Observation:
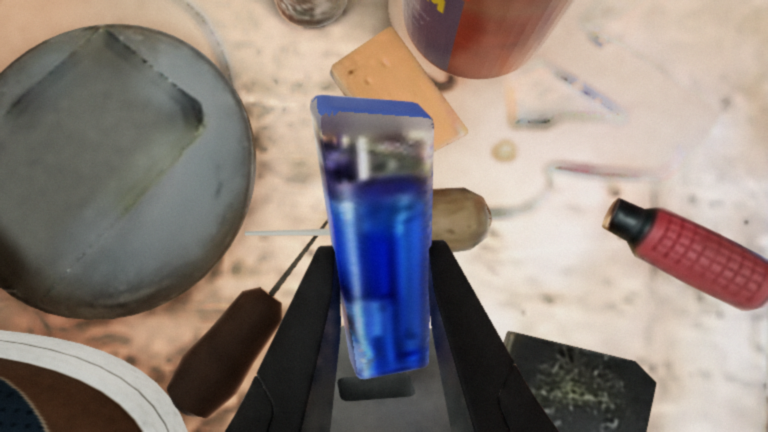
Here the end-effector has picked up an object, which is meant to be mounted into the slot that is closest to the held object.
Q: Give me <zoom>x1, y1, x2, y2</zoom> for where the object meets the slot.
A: <zoom>170, 2, 600, 432</zoom>
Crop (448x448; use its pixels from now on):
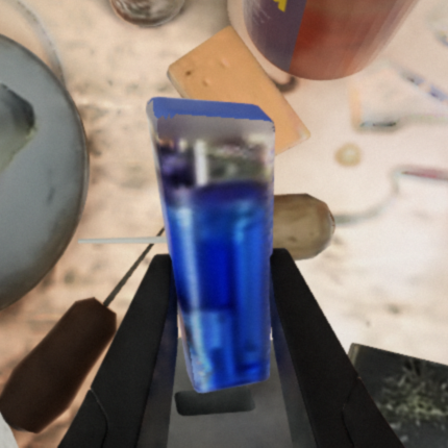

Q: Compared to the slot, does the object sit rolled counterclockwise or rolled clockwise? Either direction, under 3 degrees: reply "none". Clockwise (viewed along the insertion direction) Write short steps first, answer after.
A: Across its leading end, its midline runs from [190, 384] to [266, 369]
Matched to the slot, that would run from [189, 379] to [267, 374]
So it's rolled about 8° counterclockwise
So: counterclockwise

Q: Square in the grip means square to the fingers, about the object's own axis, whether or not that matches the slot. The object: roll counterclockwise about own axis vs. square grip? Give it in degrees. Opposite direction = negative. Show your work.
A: Across its leading end, its midline runs from [190, 384] to [266, 369]
Square in the fingers, that would run from [189, 378] to [267, 375]
So it's rolled about 10° counterclockwise
So: 10

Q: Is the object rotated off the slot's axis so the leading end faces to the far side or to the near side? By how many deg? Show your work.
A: If it were straight, the object would be seen about 47° from end-on
It's seen about 35° from end-on
Its tail end leans 47 - 35 = 12° to the near side, so its leading end points to the far side
So: far side, 12 degrees
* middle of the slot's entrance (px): [214, 400]
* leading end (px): [228, 377]
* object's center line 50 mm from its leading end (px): [218, 236]
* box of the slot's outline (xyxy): [174, 386, 255, 415]
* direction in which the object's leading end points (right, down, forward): [0.05, 0.78, 0.63]
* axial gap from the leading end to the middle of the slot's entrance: 8.5 mm
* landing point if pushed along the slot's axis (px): [230, 400]
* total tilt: 12 degrees
